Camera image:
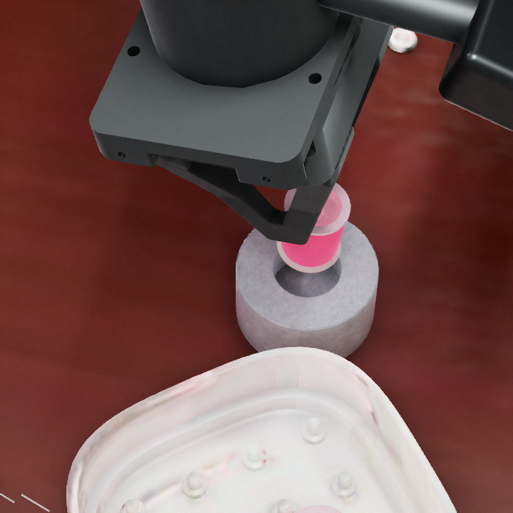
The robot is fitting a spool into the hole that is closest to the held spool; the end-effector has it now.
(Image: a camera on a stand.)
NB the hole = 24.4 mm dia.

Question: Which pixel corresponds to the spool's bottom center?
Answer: (308, 245)
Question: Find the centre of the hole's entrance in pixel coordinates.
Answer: (307, 267)
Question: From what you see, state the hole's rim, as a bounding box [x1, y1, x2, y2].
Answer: [272, 239, 341, 297]
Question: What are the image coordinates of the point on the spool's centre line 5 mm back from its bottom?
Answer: (310, 238)
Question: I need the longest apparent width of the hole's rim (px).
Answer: 69
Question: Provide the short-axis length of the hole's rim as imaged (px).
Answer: 58
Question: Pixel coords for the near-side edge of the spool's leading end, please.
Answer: (307, 273)
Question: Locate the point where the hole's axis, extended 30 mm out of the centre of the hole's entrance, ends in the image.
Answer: (309, 220)
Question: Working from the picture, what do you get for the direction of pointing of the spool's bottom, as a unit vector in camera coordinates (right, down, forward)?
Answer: [-0.08, 0.49, 0.87]
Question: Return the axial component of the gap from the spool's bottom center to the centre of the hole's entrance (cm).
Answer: 0.63
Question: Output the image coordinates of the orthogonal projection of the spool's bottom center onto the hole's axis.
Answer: (307, 258)
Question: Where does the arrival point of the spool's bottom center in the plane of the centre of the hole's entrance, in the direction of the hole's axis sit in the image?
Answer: (308, 255)
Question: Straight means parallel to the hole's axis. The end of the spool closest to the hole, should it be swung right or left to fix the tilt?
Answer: It should be swung right.
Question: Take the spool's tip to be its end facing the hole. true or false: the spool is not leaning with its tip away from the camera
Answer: false
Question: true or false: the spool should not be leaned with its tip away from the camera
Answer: true
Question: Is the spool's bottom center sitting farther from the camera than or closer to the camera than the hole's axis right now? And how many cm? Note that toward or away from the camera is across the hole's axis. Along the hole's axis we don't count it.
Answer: 0.53 cm farther
